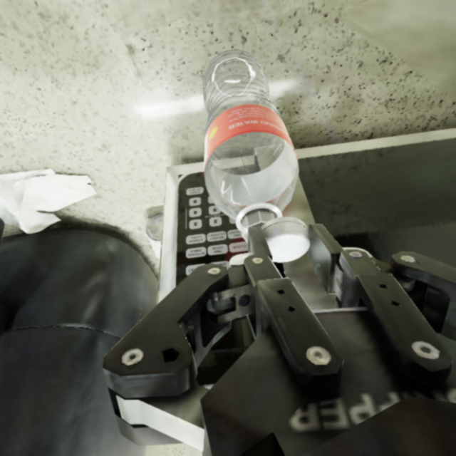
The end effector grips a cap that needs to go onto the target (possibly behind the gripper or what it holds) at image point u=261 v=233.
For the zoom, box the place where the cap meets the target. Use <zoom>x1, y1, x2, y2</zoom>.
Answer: <zoom>180, 160, 320, 300</zoom>
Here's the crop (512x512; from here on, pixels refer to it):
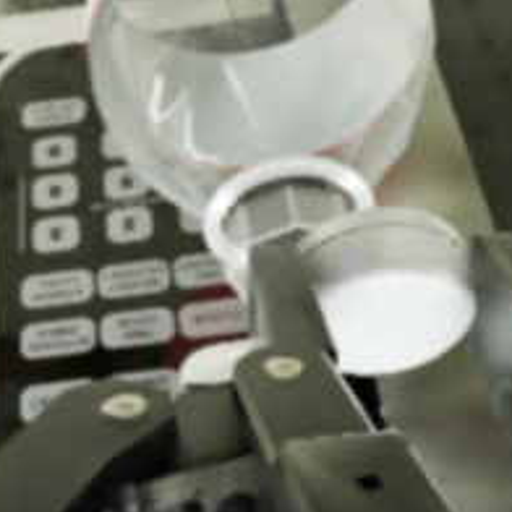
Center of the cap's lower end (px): (372, 265)
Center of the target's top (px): (296, 269)
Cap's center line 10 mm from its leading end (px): (384, 317)
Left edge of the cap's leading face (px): (282, 283)
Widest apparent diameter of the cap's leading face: 183 px
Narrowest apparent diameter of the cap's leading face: 112 px
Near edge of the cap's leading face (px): (361, 206)
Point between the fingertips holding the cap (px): (379, 299)
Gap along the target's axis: 4.7 mm
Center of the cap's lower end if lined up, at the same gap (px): (300, 292)
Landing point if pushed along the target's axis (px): (366, 241)
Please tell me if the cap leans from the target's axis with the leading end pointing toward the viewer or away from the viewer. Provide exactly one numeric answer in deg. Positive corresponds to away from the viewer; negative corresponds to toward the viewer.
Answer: 1
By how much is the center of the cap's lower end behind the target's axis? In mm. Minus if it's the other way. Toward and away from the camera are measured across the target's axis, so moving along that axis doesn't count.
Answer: -3.1
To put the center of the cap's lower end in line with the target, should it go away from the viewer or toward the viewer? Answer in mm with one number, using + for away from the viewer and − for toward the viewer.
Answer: 3.1
